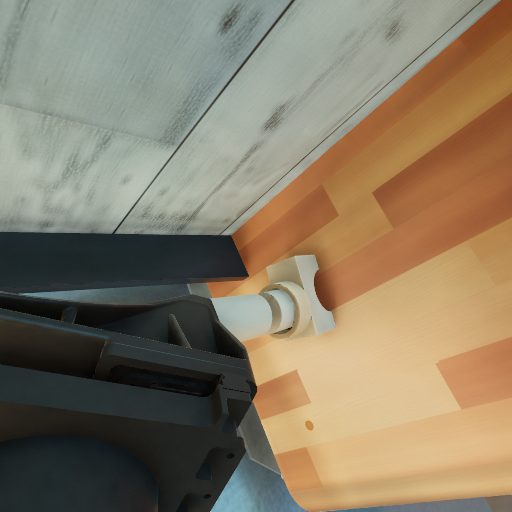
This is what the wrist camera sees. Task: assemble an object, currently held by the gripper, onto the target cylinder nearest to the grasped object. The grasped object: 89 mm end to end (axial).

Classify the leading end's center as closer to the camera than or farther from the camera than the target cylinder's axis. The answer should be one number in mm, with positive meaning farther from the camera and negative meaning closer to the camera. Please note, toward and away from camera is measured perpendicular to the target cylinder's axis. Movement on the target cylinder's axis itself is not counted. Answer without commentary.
1
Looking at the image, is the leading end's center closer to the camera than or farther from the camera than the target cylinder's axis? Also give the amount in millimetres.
1 mm farther
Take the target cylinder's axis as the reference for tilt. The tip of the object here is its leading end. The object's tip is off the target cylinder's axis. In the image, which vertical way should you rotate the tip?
Up
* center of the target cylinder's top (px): x=265, y=313
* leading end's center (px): x=255, y=315
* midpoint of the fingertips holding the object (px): x=189, y=321
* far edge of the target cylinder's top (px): x=250, y=317
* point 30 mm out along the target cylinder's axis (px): x=234, y=321
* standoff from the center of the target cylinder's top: 9 mm
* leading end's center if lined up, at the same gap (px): x=256, y=315
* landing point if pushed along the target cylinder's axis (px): x=264, y=313
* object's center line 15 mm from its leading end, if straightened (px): x=240, y=319
